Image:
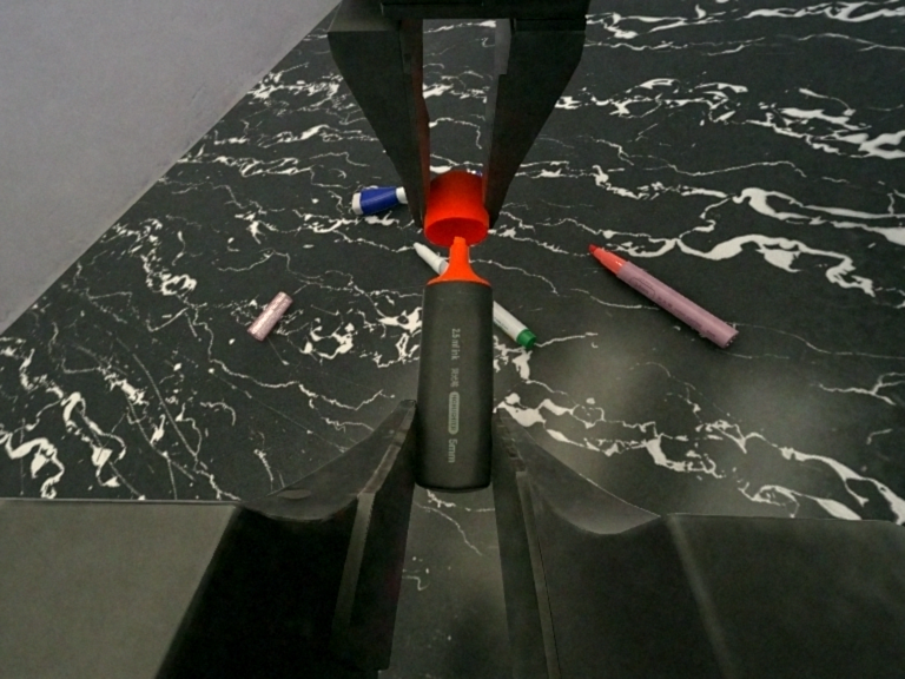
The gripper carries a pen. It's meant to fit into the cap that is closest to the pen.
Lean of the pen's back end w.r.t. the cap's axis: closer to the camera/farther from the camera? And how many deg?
7 degrees farther
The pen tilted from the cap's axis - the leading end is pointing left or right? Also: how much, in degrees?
1 degree right
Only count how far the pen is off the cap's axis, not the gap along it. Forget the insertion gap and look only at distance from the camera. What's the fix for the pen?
Move it toward the camera.
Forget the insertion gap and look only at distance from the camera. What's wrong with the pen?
Too far from the camera.
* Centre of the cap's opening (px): (456, 232)
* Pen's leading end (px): (459, 236)
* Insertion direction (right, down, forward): [0.01, -0.83, 0.55]
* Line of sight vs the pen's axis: 50 degrees
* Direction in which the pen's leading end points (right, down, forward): [0.03, -0.90, 0.44]
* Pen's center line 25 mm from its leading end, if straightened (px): (459, 281)
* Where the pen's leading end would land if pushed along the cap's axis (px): (459, 234)
